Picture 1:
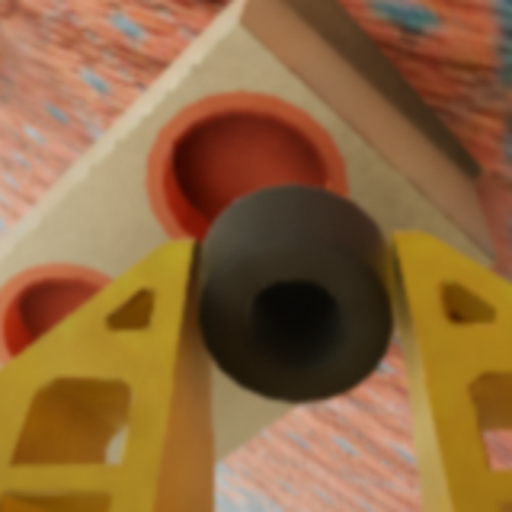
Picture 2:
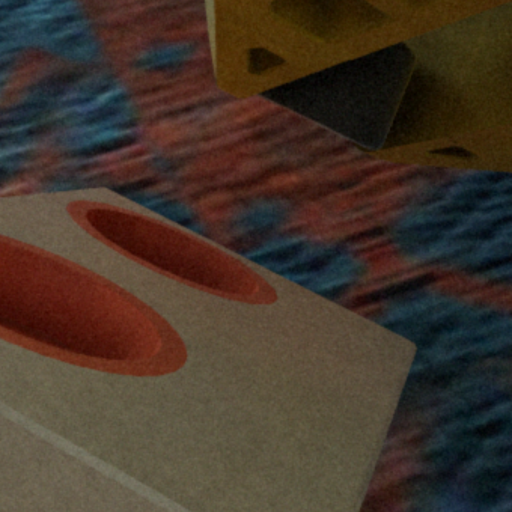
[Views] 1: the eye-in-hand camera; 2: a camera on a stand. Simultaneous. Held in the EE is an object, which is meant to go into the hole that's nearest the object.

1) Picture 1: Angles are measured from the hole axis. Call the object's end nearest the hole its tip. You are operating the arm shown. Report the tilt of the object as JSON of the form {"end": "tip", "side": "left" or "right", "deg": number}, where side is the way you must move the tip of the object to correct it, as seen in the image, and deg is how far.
{"end": "tip", "side": "right", "deg": 3}

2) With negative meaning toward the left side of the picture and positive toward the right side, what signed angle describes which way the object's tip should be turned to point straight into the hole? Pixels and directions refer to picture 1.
+3°

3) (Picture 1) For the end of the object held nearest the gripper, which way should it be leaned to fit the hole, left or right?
left

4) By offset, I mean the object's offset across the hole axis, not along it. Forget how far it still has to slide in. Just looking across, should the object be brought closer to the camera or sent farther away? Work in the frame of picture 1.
farther away

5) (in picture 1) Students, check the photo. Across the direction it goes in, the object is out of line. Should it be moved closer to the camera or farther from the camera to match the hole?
Farther

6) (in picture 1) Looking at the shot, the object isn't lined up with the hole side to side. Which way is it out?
Right

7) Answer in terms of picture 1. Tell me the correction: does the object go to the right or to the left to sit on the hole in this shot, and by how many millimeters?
To the left, 9.1 millimeters

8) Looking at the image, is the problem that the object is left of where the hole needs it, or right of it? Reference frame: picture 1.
It's right of it.

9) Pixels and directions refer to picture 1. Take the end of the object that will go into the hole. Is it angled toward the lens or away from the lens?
Away from the lens

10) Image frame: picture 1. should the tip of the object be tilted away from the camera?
no

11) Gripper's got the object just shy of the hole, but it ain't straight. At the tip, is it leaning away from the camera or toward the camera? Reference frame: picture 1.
Away
